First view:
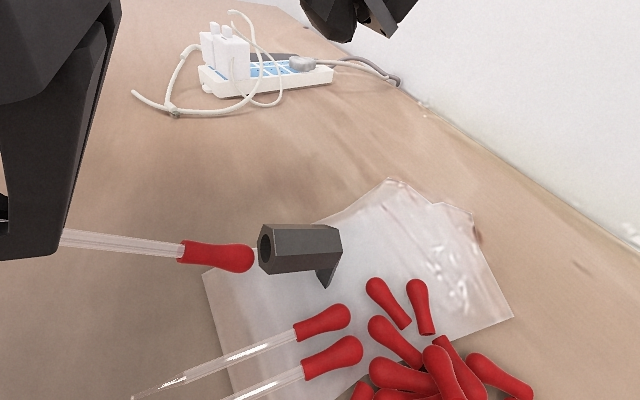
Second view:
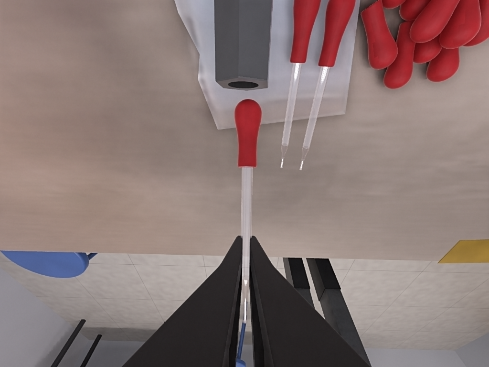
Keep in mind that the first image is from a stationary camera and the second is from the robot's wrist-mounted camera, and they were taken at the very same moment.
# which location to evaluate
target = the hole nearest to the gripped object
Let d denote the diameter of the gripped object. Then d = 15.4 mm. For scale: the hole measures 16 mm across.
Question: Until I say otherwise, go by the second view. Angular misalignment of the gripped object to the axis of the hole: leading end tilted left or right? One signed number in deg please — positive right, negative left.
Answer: -1

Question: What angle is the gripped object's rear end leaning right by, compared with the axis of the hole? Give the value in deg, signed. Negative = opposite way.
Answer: 1

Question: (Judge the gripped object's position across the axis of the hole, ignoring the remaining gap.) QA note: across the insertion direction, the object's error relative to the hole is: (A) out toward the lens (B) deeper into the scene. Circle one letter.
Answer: B

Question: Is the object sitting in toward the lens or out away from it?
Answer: out

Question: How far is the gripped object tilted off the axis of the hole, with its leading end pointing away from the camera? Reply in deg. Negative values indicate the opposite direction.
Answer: 18

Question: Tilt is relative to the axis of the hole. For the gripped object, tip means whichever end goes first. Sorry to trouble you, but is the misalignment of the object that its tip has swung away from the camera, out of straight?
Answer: Yes
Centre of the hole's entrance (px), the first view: (265, 248)
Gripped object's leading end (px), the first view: (252, 259)
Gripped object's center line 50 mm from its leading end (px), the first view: (149, 247)
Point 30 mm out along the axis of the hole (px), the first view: (207, 251)
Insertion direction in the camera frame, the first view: [0.83, 0.07, 0.56]
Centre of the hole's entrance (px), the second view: (243, 85)
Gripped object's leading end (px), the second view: (248, 100)
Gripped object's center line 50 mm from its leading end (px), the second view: (246, 189)
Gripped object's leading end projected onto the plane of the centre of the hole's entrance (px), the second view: (248, 87)
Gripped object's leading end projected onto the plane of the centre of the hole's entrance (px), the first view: (263, 259)

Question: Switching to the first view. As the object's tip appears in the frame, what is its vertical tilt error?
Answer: Tip tilted down

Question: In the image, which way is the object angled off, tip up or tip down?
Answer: Tip down
